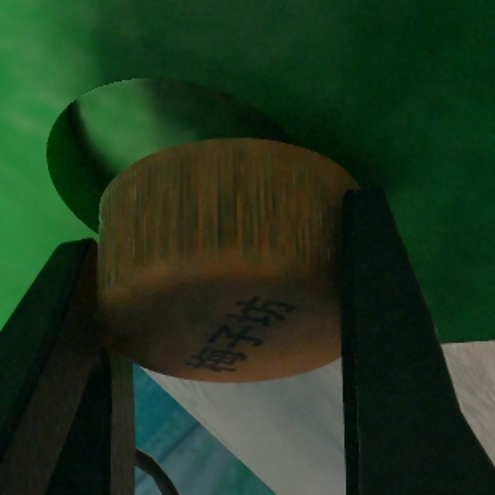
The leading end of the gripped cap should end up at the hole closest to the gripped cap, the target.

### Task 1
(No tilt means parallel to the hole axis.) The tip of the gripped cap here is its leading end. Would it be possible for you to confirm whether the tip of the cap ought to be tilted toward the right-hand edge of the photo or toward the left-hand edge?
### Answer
It ought to be tilted toward the right-hand edge.

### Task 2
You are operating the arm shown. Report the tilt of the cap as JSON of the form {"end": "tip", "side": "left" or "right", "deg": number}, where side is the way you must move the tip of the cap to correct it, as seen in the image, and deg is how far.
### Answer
{"end": "tip", "side": "right", "deg": 12}

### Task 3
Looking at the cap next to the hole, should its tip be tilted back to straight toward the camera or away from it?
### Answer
Its tip should be tilted back away from the camera.

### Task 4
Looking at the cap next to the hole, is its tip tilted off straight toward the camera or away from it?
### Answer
Its tip is tilted off toward the camera.

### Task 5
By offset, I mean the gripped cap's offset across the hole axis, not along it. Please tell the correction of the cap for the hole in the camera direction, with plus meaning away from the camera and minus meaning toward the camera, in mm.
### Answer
+2.8 mm
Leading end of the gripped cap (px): (231, 213)
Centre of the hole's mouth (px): (177, 181)
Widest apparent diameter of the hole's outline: 271 px
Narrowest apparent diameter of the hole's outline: 181 px
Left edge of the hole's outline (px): (46, 149)
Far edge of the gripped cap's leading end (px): (209, 274)
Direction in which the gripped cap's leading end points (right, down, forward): [0.00, -0.85, 0.52]
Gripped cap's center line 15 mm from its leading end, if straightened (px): (208, 318)
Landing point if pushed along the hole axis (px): (238, 180)
